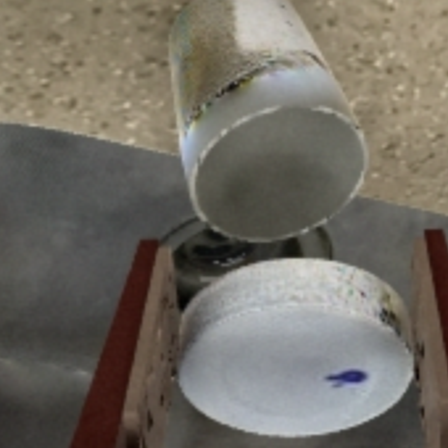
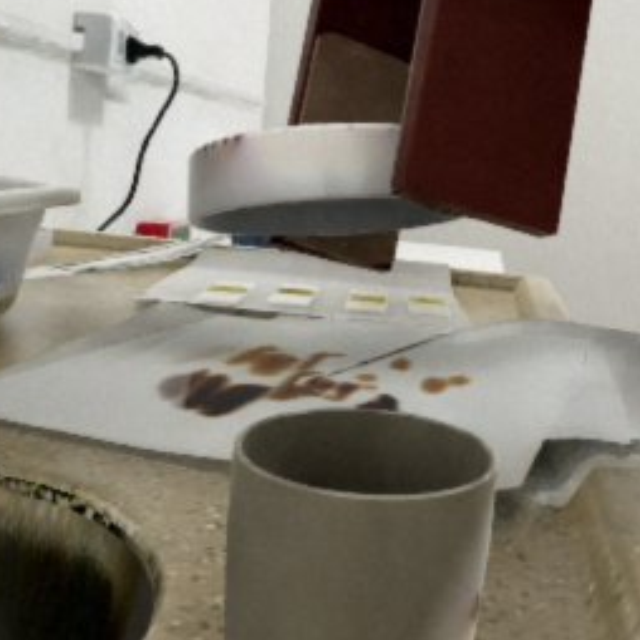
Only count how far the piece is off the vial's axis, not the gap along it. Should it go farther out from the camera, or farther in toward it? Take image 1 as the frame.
Farther in toward the camera, 5.3 mm.

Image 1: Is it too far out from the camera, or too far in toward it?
Too far out from the camera, 5.3 mm.

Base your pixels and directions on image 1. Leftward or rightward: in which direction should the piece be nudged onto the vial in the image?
Rightward

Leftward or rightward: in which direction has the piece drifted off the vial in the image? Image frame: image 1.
Leftward

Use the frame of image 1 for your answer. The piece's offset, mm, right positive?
-6.4 mm

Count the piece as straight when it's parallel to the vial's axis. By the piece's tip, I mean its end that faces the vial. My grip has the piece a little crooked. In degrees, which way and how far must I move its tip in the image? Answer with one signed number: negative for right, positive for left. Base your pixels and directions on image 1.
14°

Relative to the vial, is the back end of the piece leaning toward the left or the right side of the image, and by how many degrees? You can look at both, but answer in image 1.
Toward the left side, 14 degrees

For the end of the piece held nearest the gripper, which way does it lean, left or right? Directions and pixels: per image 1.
left
